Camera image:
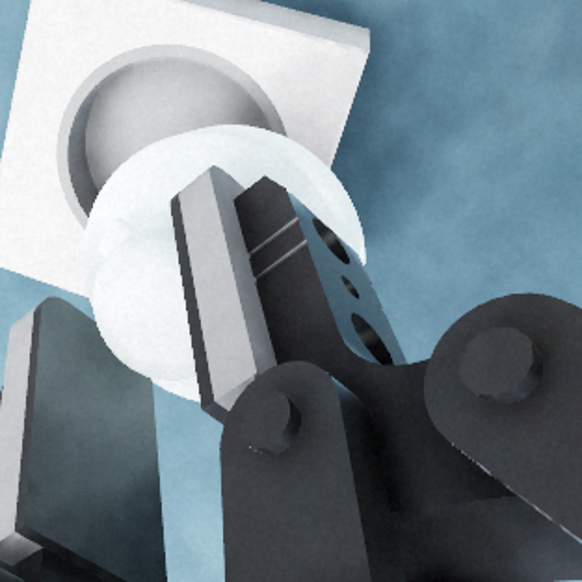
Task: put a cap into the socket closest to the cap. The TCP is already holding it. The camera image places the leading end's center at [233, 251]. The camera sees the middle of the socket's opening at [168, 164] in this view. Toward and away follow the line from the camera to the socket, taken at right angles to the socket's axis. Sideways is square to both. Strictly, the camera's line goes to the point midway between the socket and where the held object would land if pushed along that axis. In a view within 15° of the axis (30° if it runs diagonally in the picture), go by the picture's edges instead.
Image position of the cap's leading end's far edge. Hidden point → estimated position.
[170, 346]
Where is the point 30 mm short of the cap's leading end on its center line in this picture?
[171, 299]
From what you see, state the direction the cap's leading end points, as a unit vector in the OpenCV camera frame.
[0.42, -0.14, 0.90]
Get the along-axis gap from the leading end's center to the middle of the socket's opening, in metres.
0.0310 m
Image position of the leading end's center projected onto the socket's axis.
[128, 211]
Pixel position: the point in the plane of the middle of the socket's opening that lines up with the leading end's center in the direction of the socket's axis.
[256, 196]
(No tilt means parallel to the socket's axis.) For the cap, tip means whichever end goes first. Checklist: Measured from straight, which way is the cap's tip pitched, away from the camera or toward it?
The tip is pitched 3° away from the camera.
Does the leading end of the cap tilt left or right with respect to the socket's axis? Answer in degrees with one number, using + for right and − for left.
10
